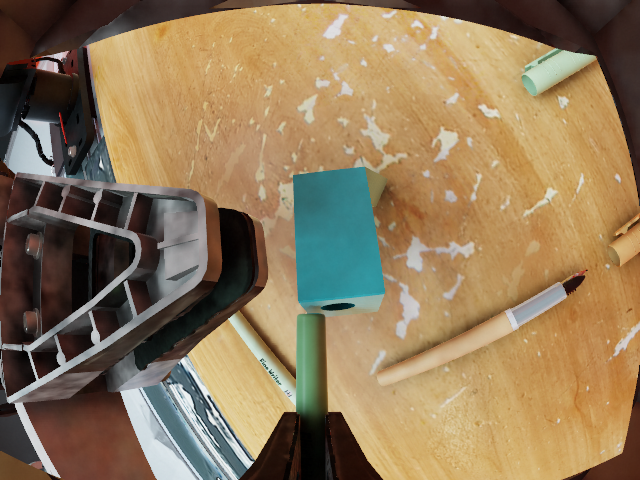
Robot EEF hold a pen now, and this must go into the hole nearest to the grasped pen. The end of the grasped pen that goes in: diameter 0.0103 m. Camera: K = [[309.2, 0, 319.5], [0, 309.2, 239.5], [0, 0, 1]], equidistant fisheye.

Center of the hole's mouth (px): [337, 307]
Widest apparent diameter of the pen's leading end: 29 px
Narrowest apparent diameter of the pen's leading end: 1 px
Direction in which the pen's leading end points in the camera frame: [-0.01, -0.96, 0.27]
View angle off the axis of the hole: 78 degrees
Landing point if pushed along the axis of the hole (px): [310, 307]
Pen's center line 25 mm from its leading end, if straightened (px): [316, 390]

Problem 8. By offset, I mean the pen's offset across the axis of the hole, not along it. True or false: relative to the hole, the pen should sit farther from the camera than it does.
True

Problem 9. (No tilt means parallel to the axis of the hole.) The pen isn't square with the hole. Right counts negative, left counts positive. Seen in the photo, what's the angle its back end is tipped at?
4°

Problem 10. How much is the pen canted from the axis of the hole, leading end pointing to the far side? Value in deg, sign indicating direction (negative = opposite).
-9

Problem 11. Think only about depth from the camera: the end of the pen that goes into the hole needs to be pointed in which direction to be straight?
Away from the camera

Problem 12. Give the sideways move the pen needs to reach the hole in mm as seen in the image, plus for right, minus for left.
+9 mm
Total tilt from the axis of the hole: 10 degrees
